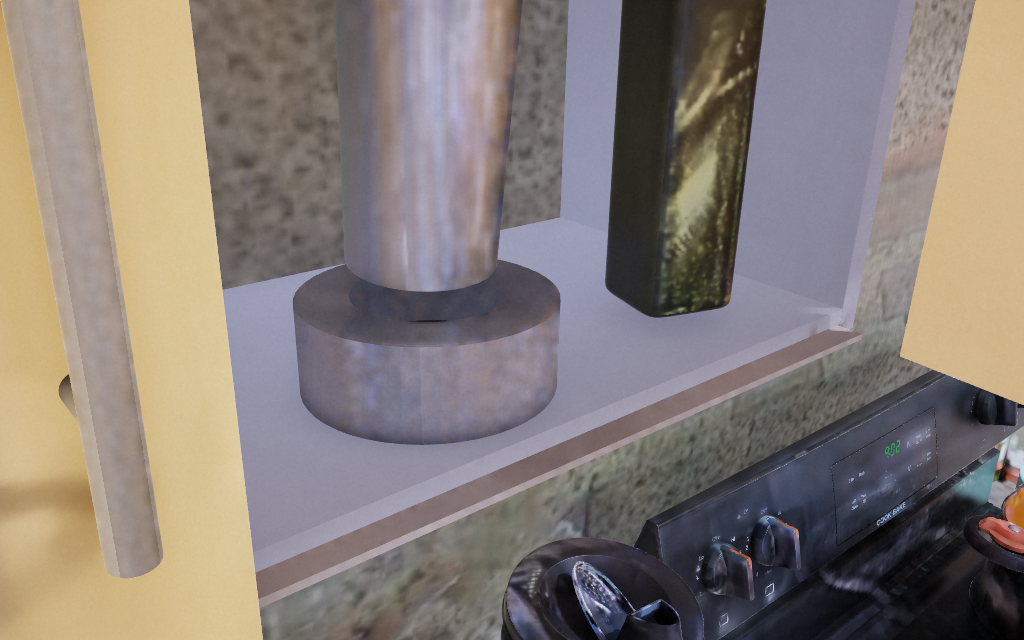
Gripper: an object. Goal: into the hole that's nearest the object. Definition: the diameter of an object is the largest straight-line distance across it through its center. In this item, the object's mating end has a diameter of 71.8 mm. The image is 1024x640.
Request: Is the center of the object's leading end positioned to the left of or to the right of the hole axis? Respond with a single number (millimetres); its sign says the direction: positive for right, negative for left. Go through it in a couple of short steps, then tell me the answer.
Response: Bottom at (421, 261), hole at (428, 292)
Gap along the axis ≈ 14.8 mm
Pushed straight in, it lands at (422, 290)
Its miss has a component of 6.3 px left
Scale that way ≈ 2.13 px/mm
Offset = 6.3 / 2.13 = 3.0 mm
Final answer: -3.0
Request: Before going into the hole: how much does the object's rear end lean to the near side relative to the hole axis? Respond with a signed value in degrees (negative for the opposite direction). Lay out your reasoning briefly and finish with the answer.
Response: If it were straight, the object would be seen about 72° from end-on
It's seen about 67° from end-on
Its rear end leans 72 - 67 = 5° to the near side, so its bottom points to the far side
Final answer: 5
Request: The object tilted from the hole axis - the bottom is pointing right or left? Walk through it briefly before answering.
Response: Bottom at (421, 261)
50 mm back along its center line: (424, 156)
If it were straight, that would be at (419, 154)
The difference has a component of 5.4 px right
At about 2.27 px/mm, that's 5.4 / 2.27 = 2.4 mm
Its rear end leans asin(2.4 / 50) = 3° that way, so its bottom points left
Final answer: Left
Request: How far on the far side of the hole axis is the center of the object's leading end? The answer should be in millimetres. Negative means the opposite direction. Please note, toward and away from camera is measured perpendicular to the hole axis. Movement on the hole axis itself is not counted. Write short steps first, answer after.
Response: Bottom at (421, 261), hole at (428, 292)
Gap along the axis ≈ 14.8 mm
Pushed straight in, it lands at (422, 290)
Its miss has a component of 1.6 px to the far side
Scale that way ≈ 0.73 px/mm
Offset = 1.6 / 0.73 = 2.2 mm
Final answer: 2.2
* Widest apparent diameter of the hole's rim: 158 px
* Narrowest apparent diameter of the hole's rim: 55 px
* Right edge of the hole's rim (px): (506, 291)
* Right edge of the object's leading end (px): (496, 263)
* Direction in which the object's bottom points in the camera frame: [-0.07, 0.89, 0.44]
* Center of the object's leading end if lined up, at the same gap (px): (427, 262)
